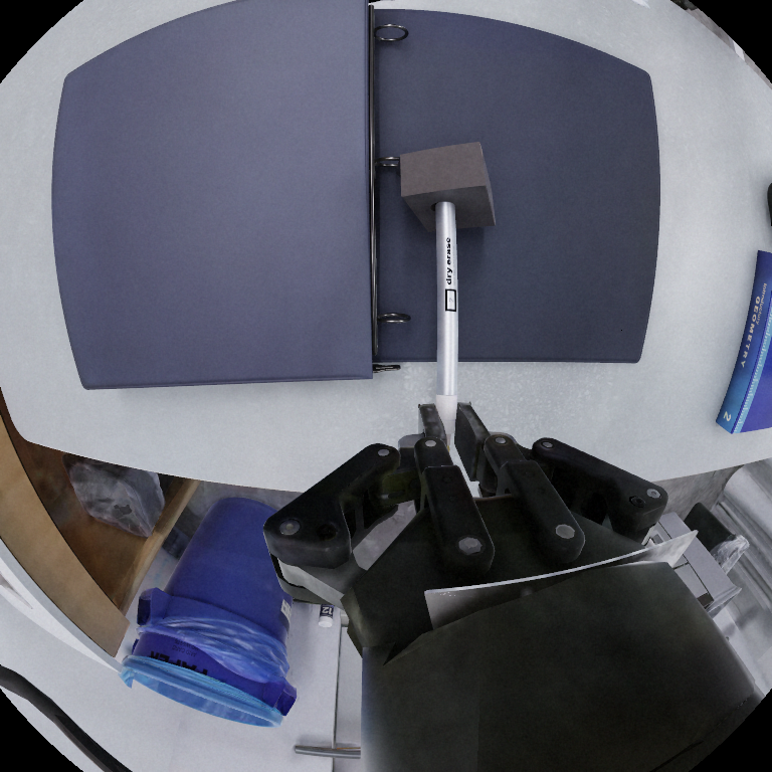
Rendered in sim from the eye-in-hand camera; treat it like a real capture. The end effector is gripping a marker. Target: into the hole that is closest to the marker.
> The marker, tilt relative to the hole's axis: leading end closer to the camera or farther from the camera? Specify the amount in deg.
closer, 1.5°
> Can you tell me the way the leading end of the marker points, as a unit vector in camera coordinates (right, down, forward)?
[0.01, -1.00, -0.06]
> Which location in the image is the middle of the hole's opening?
(441, 207)
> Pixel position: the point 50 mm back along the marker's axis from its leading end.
(447, 294)
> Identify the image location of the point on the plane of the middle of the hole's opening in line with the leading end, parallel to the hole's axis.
(444, 203)
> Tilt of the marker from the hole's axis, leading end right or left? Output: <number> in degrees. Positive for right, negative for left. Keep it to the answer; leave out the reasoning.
+1.0
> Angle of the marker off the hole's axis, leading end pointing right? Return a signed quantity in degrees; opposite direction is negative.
+1.0
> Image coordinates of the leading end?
(445, 204)
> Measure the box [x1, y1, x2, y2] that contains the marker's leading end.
[435, 200, 454, 209]
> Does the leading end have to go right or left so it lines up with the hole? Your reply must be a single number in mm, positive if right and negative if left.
-1.8
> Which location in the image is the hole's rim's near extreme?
(441, 202)
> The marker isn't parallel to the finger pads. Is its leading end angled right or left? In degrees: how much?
right, 1.1°
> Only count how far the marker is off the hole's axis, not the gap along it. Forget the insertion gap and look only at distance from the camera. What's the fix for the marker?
Move it away from the camera.
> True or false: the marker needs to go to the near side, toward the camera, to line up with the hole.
False
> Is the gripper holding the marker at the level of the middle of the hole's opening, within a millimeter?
yes
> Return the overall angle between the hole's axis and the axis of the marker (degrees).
1.8°
